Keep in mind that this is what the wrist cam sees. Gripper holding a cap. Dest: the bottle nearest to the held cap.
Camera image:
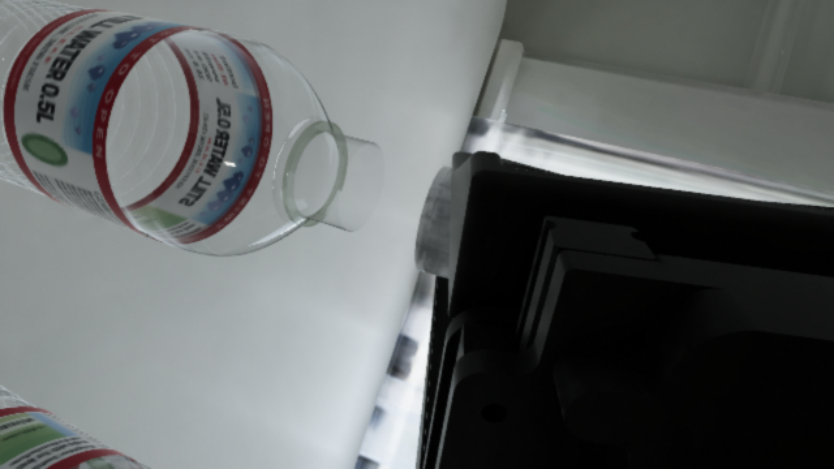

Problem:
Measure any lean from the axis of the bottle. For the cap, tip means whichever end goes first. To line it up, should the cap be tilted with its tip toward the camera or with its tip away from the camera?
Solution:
Tilt it 5° with its tip away from the camera.
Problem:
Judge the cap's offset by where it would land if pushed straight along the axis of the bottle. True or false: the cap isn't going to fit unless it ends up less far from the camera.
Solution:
True
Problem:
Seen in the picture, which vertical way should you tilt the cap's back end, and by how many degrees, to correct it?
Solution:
Down, 2°
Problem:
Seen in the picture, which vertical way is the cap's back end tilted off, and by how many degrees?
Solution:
Up, 2°
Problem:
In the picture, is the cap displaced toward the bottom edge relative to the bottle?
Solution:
Yes
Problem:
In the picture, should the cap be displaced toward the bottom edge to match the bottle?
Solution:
No
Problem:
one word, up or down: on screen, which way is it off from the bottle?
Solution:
down
